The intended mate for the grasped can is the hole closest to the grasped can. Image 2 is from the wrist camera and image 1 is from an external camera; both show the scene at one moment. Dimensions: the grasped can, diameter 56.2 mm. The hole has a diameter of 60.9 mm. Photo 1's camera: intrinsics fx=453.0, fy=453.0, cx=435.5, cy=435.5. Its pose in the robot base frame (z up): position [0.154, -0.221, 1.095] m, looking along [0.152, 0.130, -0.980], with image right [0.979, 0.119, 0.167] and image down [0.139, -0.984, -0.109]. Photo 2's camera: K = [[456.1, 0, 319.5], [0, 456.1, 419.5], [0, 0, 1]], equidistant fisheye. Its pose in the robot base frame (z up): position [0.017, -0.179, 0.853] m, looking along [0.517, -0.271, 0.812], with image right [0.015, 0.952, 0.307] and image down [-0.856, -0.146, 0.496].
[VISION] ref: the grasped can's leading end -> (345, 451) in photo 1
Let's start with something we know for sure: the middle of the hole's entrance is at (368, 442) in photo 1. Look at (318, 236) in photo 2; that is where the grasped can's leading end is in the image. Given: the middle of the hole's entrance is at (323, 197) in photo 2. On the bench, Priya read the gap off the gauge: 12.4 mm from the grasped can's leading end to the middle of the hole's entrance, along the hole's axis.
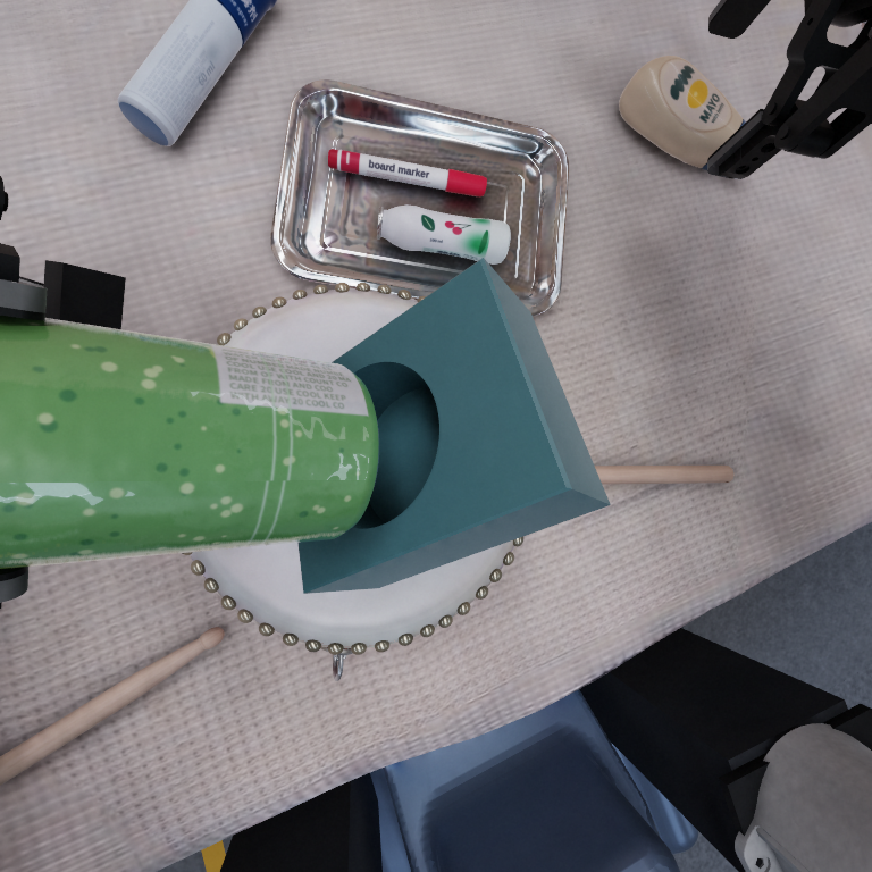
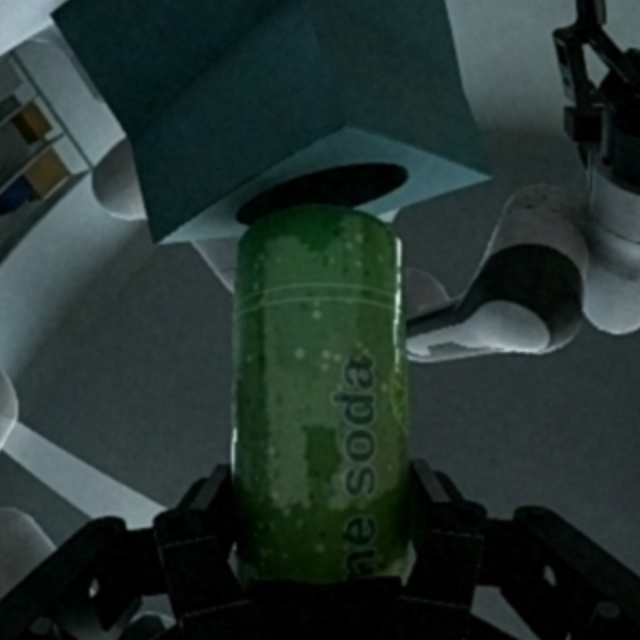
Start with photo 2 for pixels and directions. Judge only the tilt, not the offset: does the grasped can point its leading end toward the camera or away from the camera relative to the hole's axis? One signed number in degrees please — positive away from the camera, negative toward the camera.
17

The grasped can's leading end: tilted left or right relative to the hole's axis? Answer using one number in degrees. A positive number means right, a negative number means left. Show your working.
Leading end at (318, 236)
50 mm back along its center line: (319, 378)
If it were straight, that would be at (355, 373)
The difference has a component of 32.9 px left
At about 2.97 px/mm, that's 32.9 / 2.97 = 11.1 mm
Its back end leans asin(11.1 / 50) = 13° that way, so its leading end points right
So: 13

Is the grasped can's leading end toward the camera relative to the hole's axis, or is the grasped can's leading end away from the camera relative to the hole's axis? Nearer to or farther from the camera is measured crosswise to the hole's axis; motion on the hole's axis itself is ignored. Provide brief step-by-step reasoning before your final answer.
Photo 2: leading end at (318, 236), hole at (323, 197)
Photo 1: leading end at (345, 451), hole at (368, 442)
Let g be the gap along the axis, d the offset away from photo 2's camera, and s the offset to the right in photo 2
s ≈ -5.2 mm
In photo 2 it looks 12.8 mm out along the axis: 0.97 g + 0.25 d = 12.8
In photo 1 it looks 6.1 mm out along the axis: 0.7 g - 0.72 d + 0.01 s = 6.1
Solving: g = 12.3 mm, d = 3.4 mm
So: away
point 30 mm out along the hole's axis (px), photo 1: (302, 421)
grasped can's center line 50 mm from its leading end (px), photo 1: (173, 445)
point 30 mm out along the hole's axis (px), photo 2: (346, 279)
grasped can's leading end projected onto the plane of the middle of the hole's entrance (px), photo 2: (309, 203)
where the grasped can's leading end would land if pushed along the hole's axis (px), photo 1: (370, 458)

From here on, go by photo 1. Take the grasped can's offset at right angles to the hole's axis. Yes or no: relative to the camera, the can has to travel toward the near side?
No
